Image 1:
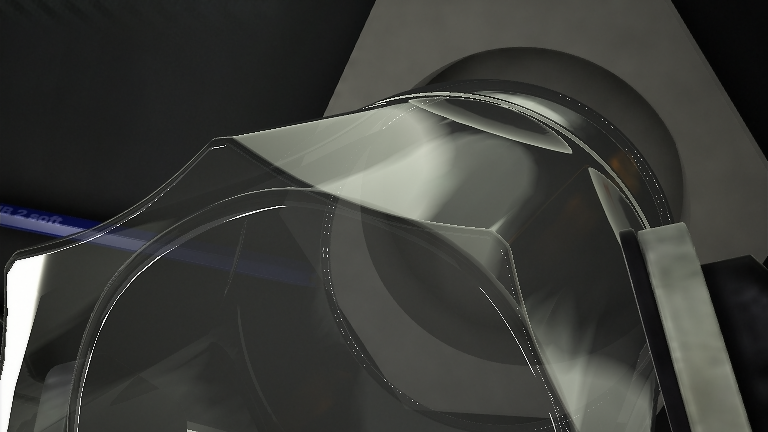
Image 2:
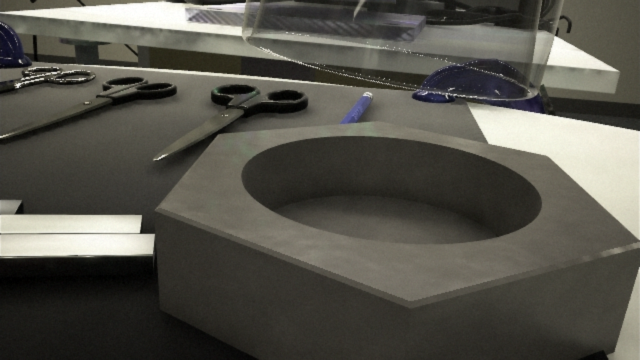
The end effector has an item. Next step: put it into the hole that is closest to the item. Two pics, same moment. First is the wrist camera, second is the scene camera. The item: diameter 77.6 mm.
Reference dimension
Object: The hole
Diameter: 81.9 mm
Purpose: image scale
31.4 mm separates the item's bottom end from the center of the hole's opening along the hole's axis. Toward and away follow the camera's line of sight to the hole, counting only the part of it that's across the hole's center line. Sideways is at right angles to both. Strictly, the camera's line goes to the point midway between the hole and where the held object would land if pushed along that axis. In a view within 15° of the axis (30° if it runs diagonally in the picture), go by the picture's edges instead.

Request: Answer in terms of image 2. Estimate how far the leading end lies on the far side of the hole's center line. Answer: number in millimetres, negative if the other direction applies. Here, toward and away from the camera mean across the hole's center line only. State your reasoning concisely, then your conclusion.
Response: Image 2: leading end at [387, 62], hole at [387, 176]
Image 1: leading end at [489, 261], hole at [517, 213]
Let g be the gap along the axis, d the offset away from image 2's camera, and s the offset to the right in image 2
s ≈ -3.3 mm
In image 2 it looks 30.3 mm out along the axis: 0.94 g + 0.34 d = 30.3
In image 1 it looks -1.0 mm across the axis (right is positive): -0.93 d - 0.36 s = -1.0
Solving: g = 31.4 mm, d = 2.4 mm
Answer: +2.4
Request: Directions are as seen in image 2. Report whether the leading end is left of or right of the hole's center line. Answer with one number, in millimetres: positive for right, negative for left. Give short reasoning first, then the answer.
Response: Leading end at [387, 62], hole at [387, 176]
Gap along the axis ≈ 31.4 mm
Pushed straight in, it lands at [376, 173]
Its miss has a component of 11.8 px left
Scale that way ≈ 3.54 px/mm
Offset = 11.8 / 3.54 = 3.3 mm
Answer: -3.3
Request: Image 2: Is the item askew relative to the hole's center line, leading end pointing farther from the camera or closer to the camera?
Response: Closer
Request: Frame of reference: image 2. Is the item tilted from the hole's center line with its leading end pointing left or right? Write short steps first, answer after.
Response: Leading end at [387, 62]
10 mm back along its center line: [395, 23]
If it were straight, that would be at [390, 23]
The difference has a component of 4.6 px right
At about 3.87 px/mm, that's 4.6 / 3.87 = 1.2 mm
Its back end leans asin(1.2 / 10) = 7° that way, so its leading end points left
Answer: Left
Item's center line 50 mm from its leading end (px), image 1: [439, 314]
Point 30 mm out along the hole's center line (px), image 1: [501, 245]
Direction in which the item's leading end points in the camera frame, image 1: [0.28, -0.12, 0.95]
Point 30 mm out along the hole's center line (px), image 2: [398, 69]
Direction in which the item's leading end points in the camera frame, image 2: [-0.17, 0.93, 0.34]
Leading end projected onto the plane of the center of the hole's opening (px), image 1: [507, 225]
